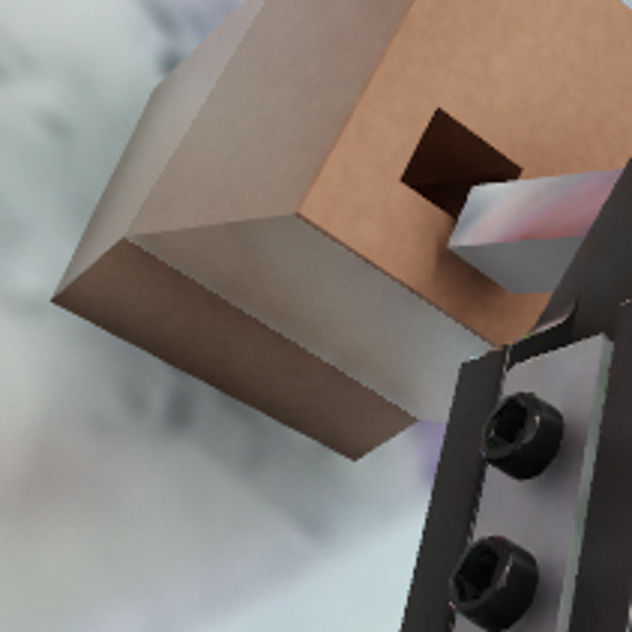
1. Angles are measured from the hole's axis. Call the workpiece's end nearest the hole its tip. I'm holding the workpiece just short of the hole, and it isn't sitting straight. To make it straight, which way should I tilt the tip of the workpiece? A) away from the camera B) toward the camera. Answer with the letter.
A
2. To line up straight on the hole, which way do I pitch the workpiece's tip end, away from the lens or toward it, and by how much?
Away from the lens, 8°
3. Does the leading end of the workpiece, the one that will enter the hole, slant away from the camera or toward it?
toward
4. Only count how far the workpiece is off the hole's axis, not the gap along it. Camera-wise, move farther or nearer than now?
Nearer
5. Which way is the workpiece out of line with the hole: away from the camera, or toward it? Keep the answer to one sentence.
It is out of line away from the camera.
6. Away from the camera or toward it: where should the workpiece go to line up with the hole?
Toward it
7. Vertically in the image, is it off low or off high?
Low
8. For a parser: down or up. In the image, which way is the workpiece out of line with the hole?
down
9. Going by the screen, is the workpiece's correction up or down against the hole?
The correction is up on the screen.
